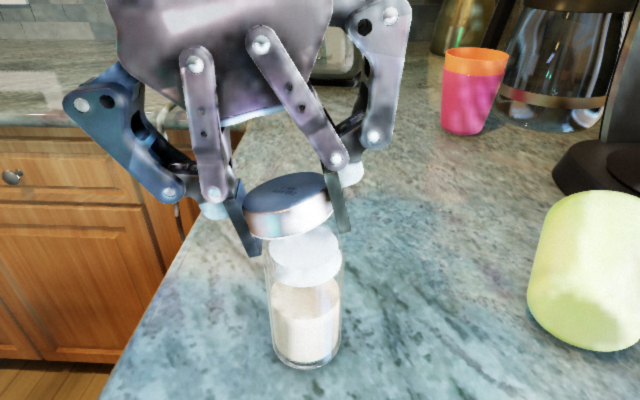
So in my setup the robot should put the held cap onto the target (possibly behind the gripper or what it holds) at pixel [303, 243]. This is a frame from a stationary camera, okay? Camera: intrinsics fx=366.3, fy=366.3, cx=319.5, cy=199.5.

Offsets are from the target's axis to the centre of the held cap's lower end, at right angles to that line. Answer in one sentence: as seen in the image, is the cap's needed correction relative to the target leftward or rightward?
Its needed correction is rightward.
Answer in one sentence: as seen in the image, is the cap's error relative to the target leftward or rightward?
Its error is leftward.
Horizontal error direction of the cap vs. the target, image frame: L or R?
L
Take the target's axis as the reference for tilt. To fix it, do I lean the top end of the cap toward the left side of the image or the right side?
Right side
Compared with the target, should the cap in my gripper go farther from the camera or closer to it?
It should go closer to the camera.
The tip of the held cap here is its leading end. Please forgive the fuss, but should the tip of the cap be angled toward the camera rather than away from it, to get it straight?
No
